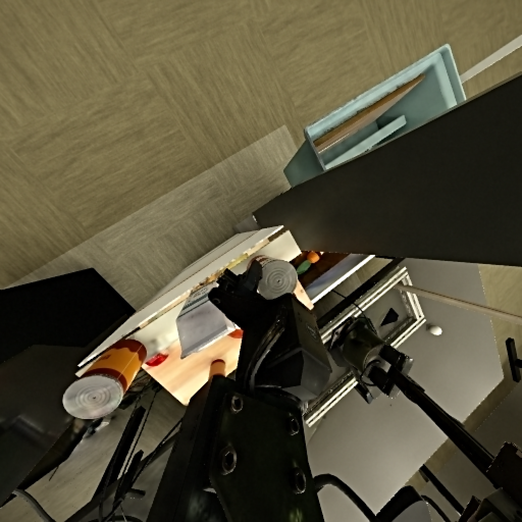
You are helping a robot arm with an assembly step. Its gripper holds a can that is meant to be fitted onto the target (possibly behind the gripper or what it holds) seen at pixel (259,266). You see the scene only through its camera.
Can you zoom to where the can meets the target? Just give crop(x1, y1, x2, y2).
crop(170, 180, 350, 360)
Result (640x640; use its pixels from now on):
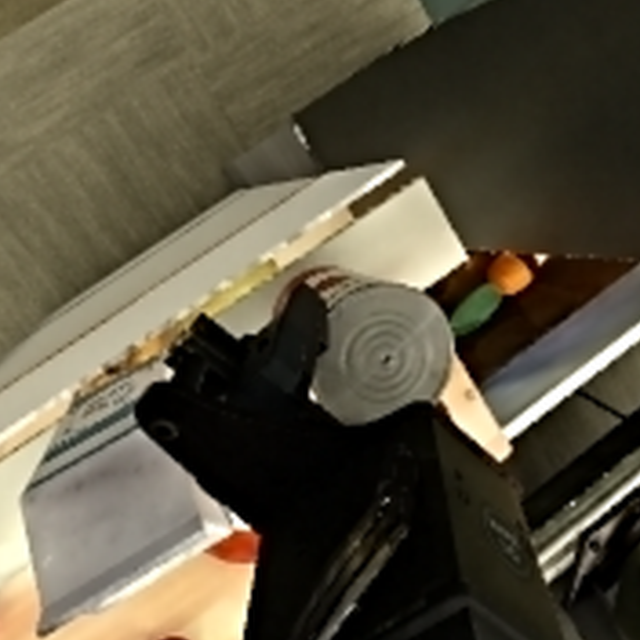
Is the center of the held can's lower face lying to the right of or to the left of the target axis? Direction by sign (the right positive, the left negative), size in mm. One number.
-0.3
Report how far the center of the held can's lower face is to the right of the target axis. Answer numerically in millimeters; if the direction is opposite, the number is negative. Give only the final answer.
-0.3
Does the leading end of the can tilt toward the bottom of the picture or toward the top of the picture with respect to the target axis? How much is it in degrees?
Down, 0.9°
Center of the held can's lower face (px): [326, 321]
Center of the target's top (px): [318, 306]
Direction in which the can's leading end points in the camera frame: [-0.26, -0.12, 0.96]
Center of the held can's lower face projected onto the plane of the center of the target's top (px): [318, 315]
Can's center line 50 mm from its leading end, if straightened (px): [370, 355]
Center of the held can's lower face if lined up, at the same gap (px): [326, 312]
